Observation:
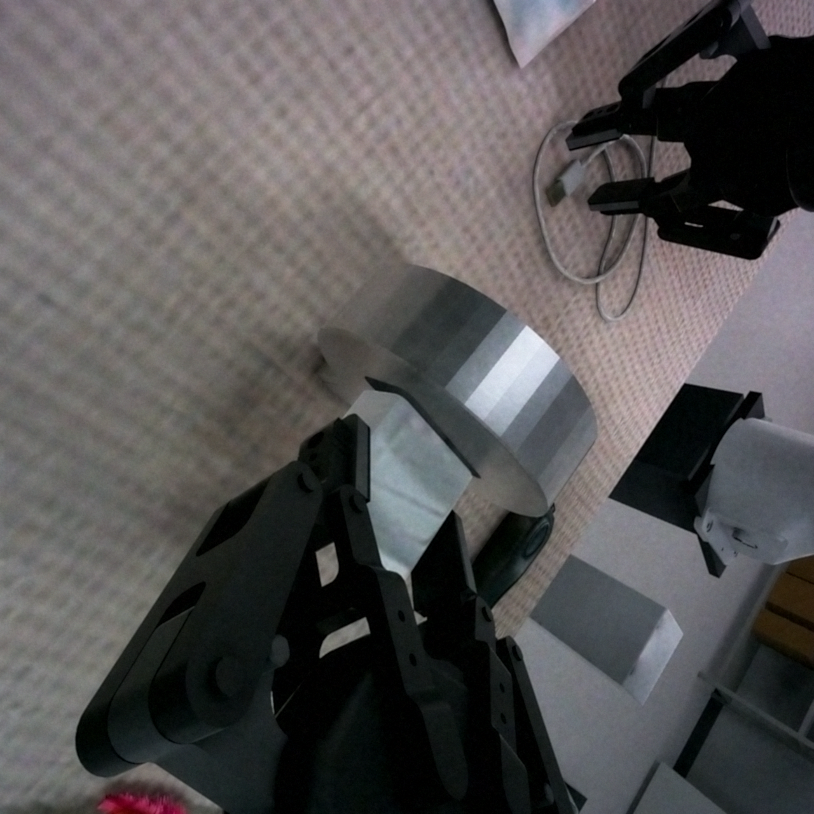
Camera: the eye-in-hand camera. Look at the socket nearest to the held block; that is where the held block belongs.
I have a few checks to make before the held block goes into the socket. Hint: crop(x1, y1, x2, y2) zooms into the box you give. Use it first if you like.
crop(330, 340, 570, 580)
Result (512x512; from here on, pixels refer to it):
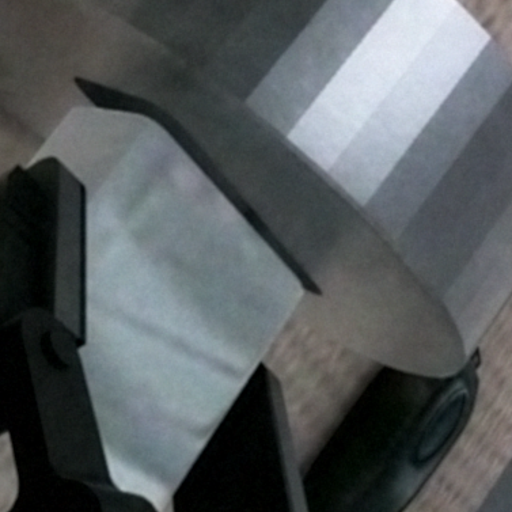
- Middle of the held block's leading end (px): (193,198)
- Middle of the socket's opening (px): (200,189)
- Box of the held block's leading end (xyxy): [67, 100, 316, 295]
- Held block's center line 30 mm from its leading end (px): (97,331)
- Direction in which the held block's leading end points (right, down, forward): [0.57, -0.76, 0.32]
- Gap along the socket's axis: 2.5 mm
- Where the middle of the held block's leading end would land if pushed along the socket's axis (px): (201,188)
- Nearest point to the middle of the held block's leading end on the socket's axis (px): (191,199)

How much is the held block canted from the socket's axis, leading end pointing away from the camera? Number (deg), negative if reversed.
5

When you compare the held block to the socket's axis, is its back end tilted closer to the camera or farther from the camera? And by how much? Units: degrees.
Closer, 5°

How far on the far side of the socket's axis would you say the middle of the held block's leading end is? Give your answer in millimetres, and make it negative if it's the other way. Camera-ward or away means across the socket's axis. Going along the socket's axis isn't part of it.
-1.3

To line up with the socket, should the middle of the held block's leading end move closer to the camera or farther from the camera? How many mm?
Farther, 1.3 mm

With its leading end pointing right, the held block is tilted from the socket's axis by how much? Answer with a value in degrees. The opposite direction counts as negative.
-3

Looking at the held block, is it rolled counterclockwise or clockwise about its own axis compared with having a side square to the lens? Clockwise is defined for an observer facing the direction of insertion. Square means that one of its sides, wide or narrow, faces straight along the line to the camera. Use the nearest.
Clockwise

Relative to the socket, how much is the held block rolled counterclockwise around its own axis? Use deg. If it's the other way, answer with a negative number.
4
